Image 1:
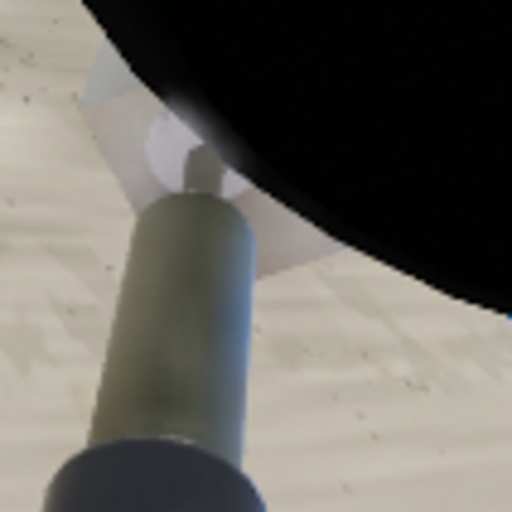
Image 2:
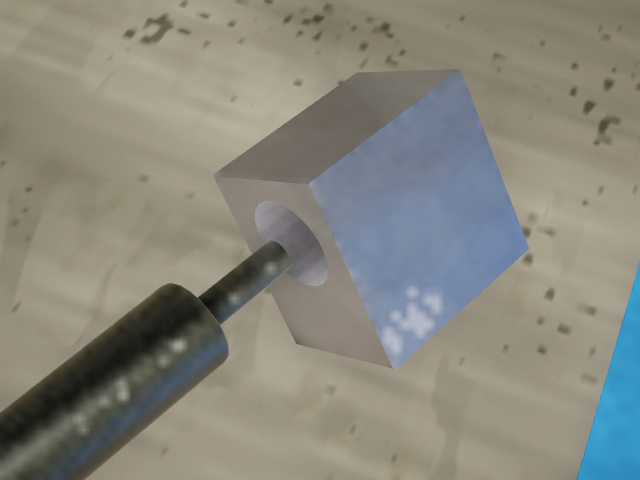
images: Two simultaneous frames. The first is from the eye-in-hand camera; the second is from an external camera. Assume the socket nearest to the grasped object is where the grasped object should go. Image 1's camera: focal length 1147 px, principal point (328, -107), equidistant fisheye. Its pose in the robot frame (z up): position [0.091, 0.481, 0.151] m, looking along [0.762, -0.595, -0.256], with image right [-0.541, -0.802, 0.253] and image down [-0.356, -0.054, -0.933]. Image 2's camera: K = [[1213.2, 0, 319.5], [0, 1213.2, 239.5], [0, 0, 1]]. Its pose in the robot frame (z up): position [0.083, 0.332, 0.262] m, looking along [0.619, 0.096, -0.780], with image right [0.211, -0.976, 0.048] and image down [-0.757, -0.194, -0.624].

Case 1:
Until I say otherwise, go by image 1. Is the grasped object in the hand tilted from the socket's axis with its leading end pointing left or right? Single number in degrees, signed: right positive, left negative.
1

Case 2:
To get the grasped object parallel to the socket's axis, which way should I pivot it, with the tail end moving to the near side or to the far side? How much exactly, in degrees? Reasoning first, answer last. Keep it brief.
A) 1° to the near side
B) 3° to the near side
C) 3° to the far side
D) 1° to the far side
Leading end at (205, 160)
50 mm back along its center line: (181, 327)
If it were straight, that would be at (190, 314)
The difference has a component of 14.8 px to the far side
At about 4.92 px/mm, that's 14.8 / 4.92 = 3.0 mm
Its tail end leans asin(3.0 / 50) = 3° that way, so its leading end points to the near side
Answer: B

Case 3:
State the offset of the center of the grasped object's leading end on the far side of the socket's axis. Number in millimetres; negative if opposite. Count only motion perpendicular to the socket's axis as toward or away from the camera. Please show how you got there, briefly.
Image 1: leading end at (205, 160), socket at (206, 150)
Image 2: leading end at (280, 253), socket at (290, 243)
Let g be the gap along the axis, d the offset away from image 1's camera, and s the offset to the right in image 1
s ≈ 0.2 mm
In image 1 it looks 2.0 mm out along the axis: 0.48 g + 0.87 d = 2.0
In image 2 it looks 3.3 mm out along the axis: 0.89 g + 0.38 d - 0.26 s = 3.3
Solving: g = 3.6 mm, d = 0.3 mm
Answer: 0.3
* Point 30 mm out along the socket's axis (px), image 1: (197, 232)
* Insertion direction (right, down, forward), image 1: [-0.04, -0.28, 0.96]
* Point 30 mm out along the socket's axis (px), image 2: (195, 318)
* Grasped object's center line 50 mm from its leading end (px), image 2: (113, 389)
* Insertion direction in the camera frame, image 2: [0.69, -0.54, 0.48]
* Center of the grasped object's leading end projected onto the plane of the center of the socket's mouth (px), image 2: (291, 245)
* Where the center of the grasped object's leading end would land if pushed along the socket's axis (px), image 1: (206, 151)

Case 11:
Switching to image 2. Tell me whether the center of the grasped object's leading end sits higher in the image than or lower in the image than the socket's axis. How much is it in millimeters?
Lower, 0.3 mm
